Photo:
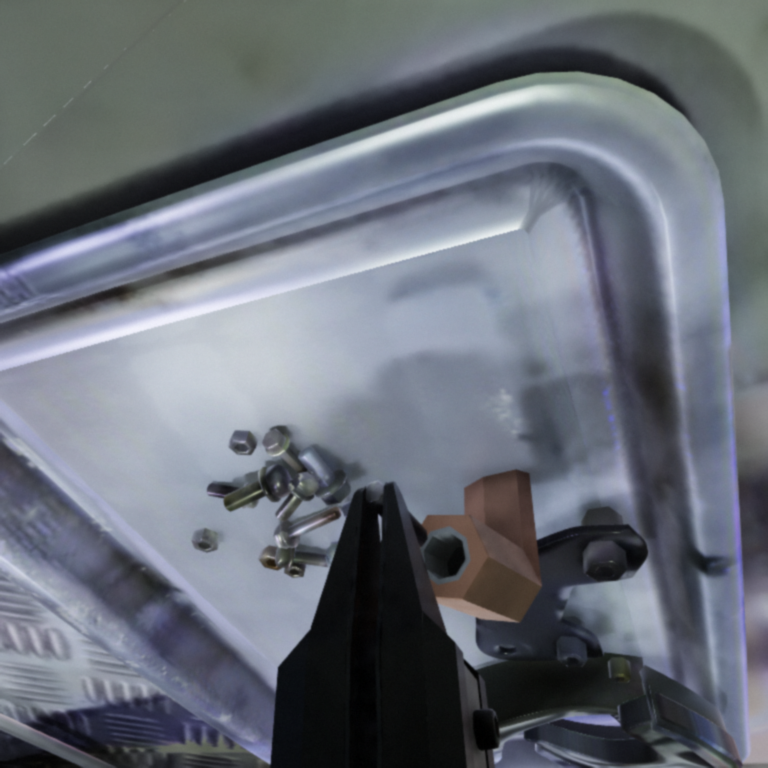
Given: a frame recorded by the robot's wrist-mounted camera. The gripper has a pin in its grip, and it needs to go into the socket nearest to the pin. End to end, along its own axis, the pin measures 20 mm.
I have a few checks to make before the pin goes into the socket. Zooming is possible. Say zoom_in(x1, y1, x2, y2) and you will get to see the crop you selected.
zoom_in(320, 450, 480, 610)
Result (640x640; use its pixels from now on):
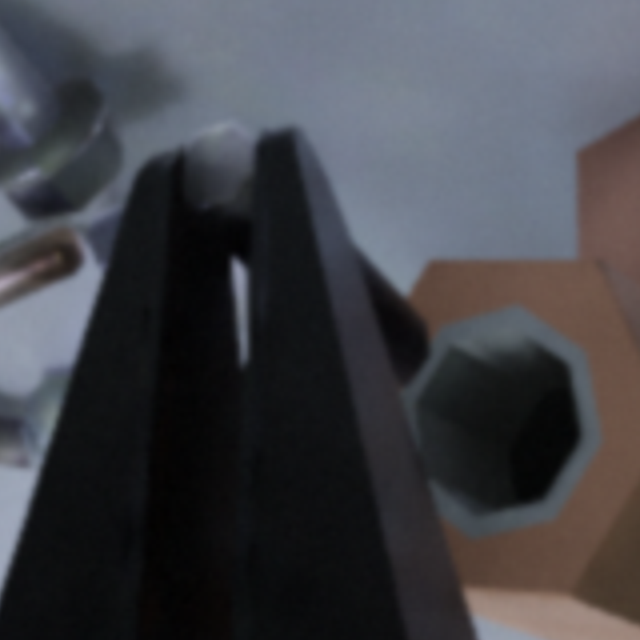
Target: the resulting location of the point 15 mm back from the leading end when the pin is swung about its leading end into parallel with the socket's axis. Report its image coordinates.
(247,278)
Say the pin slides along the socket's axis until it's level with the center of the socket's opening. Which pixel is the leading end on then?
(433,373)
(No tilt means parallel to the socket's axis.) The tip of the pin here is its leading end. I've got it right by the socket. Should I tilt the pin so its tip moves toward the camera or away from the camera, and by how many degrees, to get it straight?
Tip away from the camera, 4.6°
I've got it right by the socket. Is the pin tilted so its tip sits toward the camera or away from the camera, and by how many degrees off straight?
Tip toward the camera, 4.6°
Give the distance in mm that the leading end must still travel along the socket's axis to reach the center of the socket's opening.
5 mm
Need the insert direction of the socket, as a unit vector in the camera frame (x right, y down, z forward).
[0.49, 0.41, 0.77]
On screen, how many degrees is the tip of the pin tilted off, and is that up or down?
11.4°, down
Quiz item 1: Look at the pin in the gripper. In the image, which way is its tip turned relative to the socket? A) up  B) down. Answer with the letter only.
B
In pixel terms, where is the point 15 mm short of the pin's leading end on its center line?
(260,214)
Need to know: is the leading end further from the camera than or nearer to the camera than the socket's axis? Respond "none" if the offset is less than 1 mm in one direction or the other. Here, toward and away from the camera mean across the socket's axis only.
Further
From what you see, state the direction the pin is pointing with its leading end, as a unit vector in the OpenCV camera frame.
[0.45, 0.60, 0.66]
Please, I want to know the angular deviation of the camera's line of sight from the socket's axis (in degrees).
27.8 degrees
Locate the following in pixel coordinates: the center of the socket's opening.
(496,420)
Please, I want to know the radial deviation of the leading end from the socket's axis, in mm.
5 mm
